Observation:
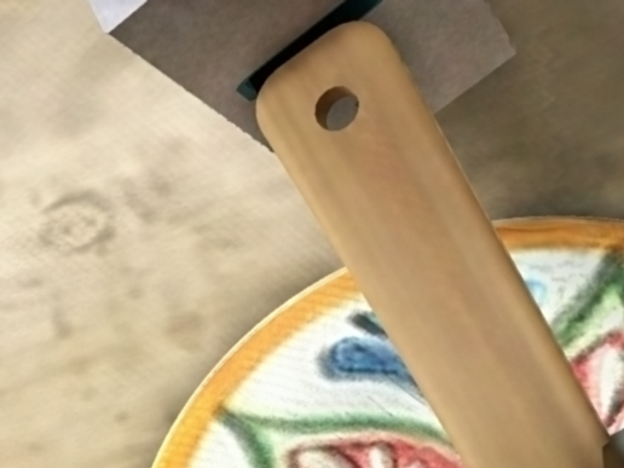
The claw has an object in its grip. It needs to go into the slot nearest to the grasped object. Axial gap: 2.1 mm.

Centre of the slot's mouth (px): [312, 41]
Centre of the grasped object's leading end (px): [308, 54]
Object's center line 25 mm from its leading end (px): [368, 159]
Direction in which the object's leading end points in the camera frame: [-0.47, -0.85, 0.23]
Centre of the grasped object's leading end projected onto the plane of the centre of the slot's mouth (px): [304, 46]
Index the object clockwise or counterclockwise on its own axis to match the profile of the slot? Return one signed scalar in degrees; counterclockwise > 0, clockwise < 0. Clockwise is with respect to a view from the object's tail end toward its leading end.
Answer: 0
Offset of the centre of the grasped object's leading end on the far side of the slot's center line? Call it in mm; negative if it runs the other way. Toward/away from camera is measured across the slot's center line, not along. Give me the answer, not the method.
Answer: 0.0
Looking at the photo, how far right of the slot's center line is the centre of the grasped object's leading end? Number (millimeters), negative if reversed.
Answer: -1.9
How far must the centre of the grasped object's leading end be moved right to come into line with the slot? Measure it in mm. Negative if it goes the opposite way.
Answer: 1.9
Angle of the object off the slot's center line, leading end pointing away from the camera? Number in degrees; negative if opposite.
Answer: -6
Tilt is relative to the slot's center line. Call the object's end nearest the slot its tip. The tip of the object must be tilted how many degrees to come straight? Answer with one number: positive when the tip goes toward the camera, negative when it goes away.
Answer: -6°
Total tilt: 7 deg
